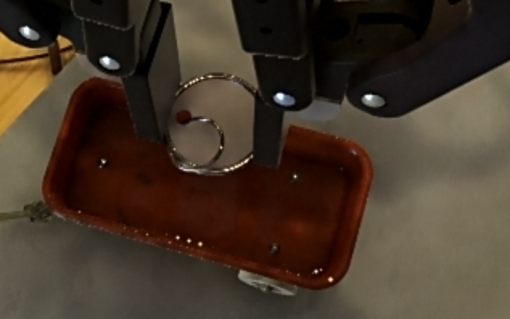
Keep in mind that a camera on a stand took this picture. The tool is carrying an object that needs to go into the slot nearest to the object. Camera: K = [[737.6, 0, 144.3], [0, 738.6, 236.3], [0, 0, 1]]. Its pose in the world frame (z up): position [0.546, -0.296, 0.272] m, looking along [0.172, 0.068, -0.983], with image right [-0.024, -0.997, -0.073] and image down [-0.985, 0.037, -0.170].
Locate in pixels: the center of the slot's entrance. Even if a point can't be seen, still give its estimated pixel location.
(205, 178)
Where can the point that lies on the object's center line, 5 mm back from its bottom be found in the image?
(211, 118)
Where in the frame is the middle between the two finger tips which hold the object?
(216, 121)
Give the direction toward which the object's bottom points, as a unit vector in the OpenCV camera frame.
[0.12, 0.29, 0.95]
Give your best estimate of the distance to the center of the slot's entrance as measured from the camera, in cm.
23.6 cm
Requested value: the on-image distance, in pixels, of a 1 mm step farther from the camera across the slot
3.1
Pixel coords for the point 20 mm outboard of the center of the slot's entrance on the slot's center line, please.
(206, 160)
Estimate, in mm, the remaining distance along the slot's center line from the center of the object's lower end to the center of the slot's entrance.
Can't tell exactly from nearly end-on: about 6 to 31 mm. A look from the side would help.
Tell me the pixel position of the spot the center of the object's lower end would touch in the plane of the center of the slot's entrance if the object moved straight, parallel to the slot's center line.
(210, 154)
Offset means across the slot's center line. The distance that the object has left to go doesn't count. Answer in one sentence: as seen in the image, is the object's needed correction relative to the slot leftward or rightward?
Its needed correction is leftward.
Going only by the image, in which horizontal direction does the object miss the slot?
Rightward
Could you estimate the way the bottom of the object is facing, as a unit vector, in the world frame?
[-0.13, -0.05, -0.99]
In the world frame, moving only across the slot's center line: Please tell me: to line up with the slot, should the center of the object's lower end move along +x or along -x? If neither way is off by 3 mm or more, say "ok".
-x
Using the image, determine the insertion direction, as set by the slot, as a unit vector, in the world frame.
[0.00, 0.00, -1.00]
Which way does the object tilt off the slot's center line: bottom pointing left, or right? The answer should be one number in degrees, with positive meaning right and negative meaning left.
3
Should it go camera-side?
Yes.
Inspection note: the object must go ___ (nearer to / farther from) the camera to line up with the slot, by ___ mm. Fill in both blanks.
Nearer to, 7.9 mm
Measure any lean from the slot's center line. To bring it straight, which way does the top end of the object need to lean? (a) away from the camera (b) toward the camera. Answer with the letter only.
b
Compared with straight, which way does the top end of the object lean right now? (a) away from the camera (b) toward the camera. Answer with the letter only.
a
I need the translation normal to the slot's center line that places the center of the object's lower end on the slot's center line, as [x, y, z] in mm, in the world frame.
[-7.8, 2.0, 0.0]
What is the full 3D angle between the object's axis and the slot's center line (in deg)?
8 degrees
